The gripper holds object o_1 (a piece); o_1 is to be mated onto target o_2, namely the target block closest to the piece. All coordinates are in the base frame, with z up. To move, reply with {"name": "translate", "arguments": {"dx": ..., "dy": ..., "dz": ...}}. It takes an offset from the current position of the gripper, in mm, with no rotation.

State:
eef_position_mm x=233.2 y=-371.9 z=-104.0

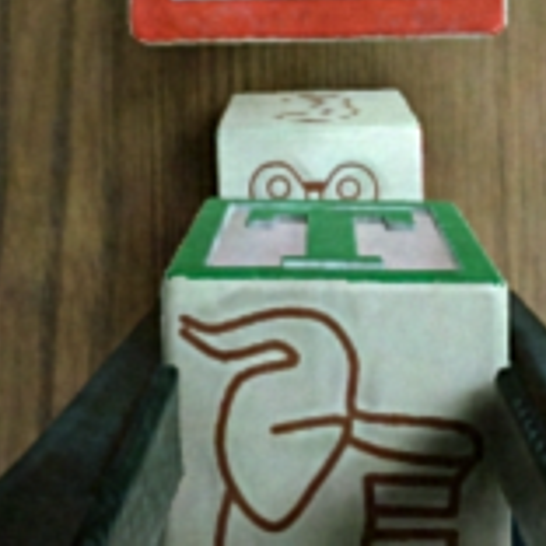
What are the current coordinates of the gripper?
x=233.2 y=-371.9 z=-104.0
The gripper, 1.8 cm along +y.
{"name": "translate", "arguments": {"dx": 0.0, "dy": 18.0, "dz": 0.0}}
